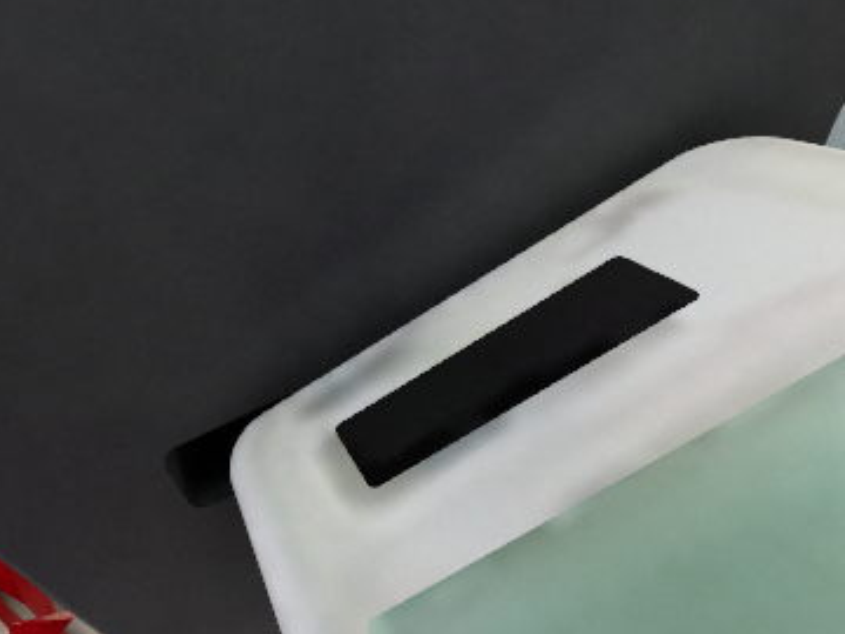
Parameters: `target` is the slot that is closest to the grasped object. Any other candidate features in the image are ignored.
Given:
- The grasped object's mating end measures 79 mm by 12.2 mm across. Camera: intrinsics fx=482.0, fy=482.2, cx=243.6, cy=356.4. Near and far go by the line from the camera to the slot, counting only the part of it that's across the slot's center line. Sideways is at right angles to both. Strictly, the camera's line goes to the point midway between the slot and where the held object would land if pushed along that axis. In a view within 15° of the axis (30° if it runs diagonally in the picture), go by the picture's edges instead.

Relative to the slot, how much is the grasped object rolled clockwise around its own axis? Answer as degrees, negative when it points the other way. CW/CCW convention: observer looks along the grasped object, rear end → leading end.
-11.4
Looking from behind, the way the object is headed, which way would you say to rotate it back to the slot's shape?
Clockwise.
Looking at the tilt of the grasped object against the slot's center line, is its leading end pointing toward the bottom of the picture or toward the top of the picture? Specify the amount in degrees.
up, 0.9 degrees
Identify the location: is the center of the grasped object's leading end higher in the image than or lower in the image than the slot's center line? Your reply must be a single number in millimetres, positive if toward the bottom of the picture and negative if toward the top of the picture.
-10
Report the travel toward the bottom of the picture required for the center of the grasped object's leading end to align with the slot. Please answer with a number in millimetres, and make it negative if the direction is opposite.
10
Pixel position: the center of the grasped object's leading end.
(461, 315)
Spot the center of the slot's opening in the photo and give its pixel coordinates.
(419, 374)
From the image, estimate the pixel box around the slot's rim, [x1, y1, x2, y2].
[155, 224, 663, 512]
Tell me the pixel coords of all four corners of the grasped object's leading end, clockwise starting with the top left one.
(231, 425), (700, 133), (690, 206), (266, 464)
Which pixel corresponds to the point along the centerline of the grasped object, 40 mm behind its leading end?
(776, 571)
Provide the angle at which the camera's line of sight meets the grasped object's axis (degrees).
51.1 degrees
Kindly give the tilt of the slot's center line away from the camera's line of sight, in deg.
52.5 degrees
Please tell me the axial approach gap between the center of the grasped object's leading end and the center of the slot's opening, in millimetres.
1 mm
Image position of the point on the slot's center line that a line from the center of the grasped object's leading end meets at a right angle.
(423, 379)
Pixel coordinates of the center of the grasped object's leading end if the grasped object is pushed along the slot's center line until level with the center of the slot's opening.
(456, 311)
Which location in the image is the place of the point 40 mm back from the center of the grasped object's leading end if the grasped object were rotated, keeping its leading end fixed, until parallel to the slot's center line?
(784, 566)
